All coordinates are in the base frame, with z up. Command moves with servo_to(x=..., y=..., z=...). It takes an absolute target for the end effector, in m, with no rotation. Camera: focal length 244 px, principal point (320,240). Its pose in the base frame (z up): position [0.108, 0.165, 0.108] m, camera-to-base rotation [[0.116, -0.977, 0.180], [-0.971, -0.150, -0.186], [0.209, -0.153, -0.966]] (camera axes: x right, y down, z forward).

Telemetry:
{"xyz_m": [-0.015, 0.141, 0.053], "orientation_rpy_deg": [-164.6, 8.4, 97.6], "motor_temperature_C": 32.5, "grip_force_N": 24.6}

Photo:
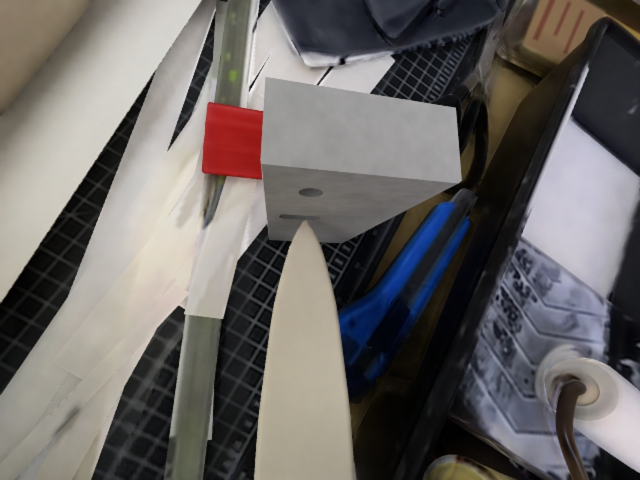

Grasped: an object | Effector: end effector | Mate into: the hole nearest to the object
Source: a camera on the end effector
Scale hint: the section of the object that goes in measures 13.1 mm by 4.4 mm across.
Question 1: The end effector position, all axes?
[-0.015, 0.141, 0.053]
